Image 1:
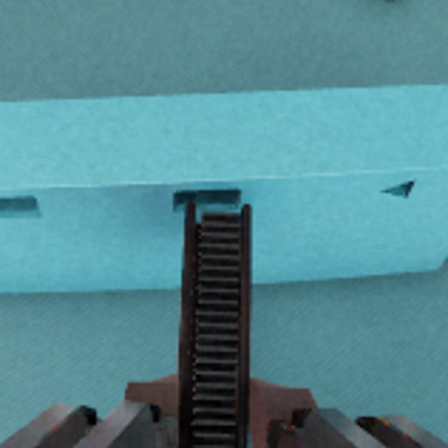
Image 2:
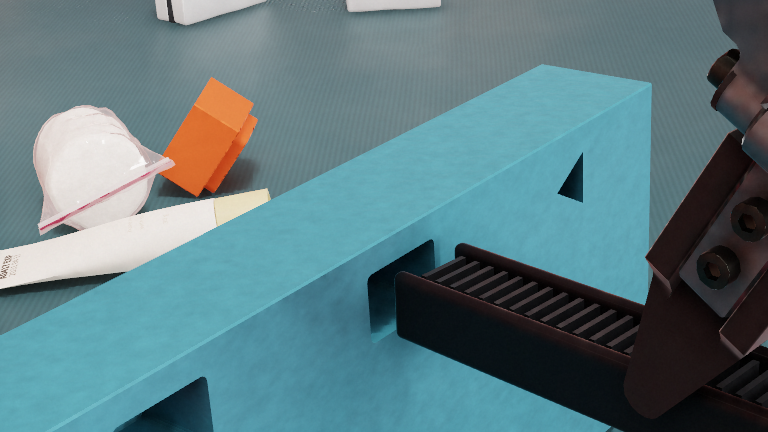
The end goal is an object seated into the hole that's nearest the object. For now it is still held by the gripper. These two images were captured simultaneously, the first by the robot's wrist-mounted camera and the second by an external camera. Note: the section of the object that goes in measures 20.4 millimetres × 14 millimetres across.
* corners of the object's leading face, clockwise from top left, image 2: (391, 272), (462, 239), (463, 301), (393, 338)
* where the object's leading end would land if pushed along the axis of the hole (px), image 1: (216, 199)
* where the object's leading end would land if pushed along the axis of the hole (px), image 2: (412, 283)
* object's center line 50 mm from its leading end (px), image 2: (640, 369)
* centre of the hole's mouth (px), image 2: (403, 290)
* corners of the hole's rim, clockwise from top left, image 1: (173, 191), (242, 188), (238, 209), (173, 212)
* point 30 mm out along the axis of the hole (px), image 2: (531, 329)
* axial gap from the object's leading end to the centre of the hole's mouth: 4 mm
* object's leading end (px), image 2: (428, 287)
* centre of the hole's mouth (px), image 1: (207, 200)
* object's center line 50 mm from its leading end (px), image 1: (212, 364)
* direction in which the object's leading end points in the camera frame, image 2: [-0.71, -0.25, 0.66]
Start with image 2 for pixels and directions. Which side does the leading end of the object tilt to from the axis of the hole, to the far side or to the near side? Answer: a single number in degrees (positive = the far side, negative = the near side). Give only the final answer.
5
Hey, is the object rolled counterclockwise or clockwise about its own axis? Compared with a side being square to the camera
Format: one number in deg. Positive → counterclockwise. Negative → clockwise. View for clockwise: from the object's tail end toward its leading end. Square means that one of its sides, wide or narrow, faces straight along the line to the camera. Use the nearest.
34
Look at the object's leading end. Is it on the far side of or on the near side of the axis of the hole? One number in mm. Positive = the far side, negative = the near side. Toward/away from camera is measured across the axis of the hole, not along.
2
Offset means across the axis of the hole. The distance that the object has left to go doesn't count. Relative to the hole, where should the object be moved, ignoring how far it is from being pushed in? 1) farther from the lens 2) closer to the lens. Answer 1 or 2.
2
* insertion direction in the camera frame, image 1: [-0.03, -0.82, 0.57]
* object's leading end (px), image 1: (217, 211)
